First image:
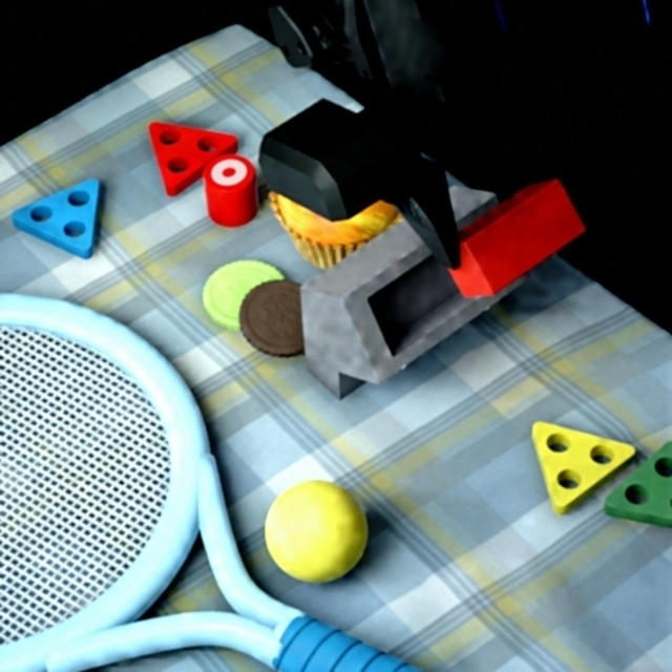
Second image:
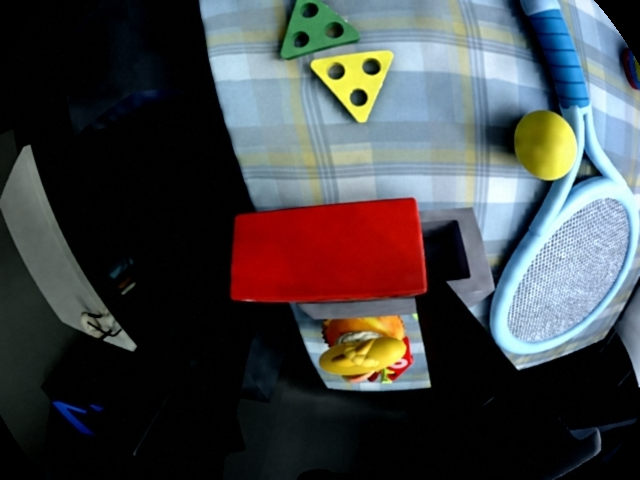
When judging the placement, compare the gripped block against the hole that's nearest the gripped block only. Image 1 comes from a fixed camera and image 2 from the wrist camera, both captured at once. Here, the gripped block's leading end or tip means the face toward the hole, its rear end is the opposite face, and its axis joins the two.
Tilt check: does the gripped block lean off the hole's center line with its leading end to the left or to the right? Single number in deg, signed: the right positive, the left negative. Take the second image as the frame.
-1
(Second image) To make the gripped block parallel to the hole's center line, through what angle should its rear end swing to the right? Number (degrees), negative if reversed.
-1
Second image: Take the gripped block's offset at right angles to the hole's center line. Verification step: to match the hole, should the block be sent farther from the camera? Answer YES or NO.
YES
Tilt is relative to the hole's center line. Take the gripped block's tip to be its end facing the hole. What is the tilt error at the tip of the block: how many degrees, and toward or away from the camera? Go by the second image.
14° away from the camera
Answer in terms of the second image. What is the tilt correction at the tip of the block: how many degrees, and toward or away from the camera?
14° toward the camera
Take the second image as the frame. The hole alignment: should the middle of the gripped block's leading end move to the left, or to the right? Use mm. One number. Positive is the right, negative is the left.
31.6
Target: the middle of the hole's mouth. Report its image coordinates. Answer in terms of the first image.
(430, 293)
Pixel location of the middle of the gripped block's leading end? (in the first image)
(497, 240)
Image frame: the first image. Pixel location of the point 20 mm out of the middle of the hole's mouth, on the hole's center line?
(453, 299)
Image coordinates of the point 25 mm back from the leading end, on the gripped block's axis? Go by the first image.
(522, 237)
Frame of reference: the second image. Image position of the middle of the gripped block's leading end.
(334, 265)
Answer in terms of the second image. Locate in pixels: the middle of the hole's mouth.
(404, 252)
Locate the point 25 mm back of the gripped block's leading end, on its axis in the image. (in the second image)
(323, 252)
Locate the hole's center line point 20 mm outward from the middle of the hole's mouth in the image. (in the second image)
(408, 232)
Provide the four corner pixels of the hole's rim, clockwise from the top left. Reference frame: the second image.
(341, 229), (457, 219), (471, 278), (341, 289)
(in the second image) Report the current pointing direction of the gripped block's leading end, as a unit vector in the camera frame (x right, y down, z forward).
[0.20, 0.26, 0.95]
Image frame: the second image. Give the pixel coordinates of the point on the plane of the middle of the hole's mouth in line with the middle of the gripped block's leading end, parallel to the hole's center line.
(343, 284)
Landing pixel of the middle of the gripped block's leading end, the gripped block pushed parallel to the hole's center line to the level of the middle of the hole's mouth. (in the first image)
(468, 235)
